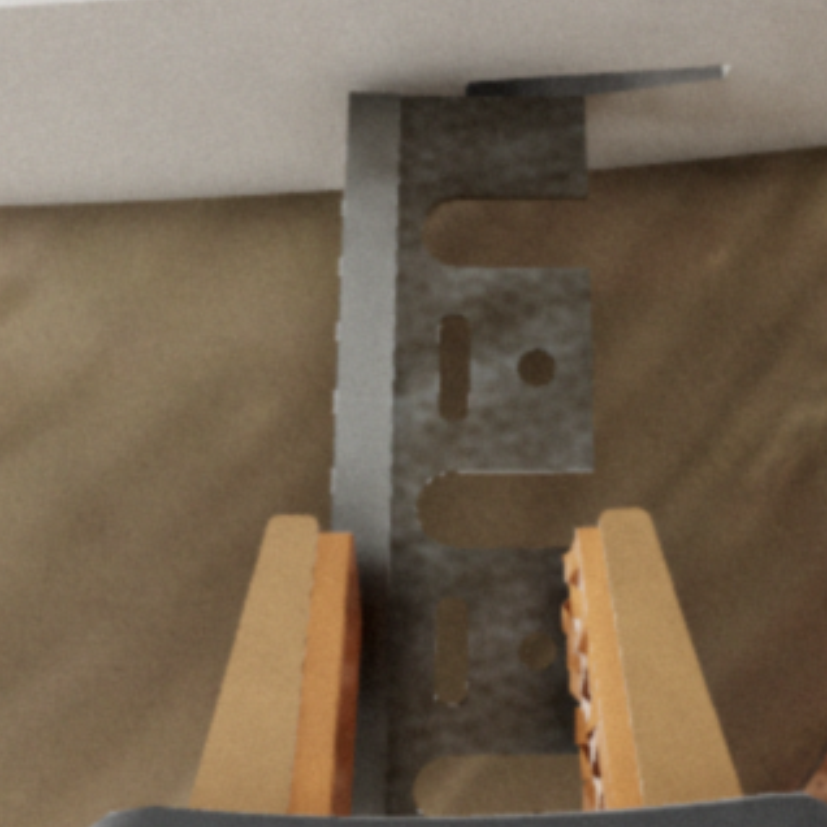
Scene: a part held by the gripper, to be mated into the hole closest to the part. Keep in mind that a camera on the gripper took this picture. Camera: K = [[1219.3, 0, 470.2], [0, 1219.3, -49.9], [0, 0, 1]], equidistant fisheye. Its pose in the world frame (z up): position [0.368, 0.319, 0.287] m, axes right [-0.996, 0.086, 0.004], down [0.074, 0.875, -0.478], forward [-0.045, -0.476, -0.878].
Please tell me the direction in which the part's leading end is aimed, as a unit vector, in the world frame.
[-0.09, -1.00, -0.01]
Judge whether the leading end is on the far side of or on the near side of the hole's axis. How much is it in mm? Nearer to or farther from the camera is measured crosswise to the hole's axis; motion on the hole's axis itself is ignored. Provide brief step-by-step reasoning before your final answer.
Leading end at [465, 98], hole at [597, 84]
Gap along the axis ≈ 2.6 mm
Pushed straight in, it lands at [463, 75]
Its miss has a component of 24.5 px to the near side
Scale that way ≈ 3.49 px/mm
Offset = 24.5 / 3.49 = 7.0 mm
=> near side, 7.0 mm
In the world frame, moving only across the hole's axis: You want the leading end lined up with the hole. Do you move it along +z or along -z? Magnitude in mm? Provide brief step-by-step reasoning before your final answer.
Move right ≈ 14.2 mm, along [-1.00, 0.00, 0.09]
Move to the far side ≈ 7.0 mm, along [-0.09, 0.00, -1.00]
z: 14.2 × 0.09 + 7.0 × -1.0 = -5.7 mm
=> -z, 5.7 mm
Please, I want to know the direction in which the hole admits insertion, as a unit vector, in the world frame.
[0.00, -1.00, 0.00]
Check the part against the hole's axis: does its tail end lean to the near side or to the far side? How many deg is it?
near side, 1°
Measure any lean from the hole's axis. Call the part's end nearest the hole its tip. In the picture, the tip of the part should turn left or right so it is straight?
left
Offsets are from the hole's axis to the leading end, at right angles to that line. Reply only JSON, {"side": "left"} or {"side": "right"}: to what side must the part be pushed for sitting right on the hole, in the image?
{"side": "right"}
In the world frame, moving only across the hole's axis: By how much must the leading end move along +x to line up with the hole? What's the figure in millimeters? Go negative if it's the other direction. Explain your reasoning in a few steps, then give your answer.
Move right ≈ 14.2 mm, along [-1.00, 0.00, 0.09]
Move to the far side ≈ 7.0 mm, along [-0.09, 0.00, -1.00]
x: 14.2 × -1.0 + 7.0 × -0.09 = -14.8 mm
=> -14.8
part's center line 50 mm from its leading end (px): [461, 590]
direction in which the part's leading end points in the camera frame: [0.01, -0.88, 0.48]
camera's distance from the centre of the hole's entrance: 13.5 cm
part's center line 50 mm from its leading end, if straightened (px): [511, 588]
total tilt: 5°
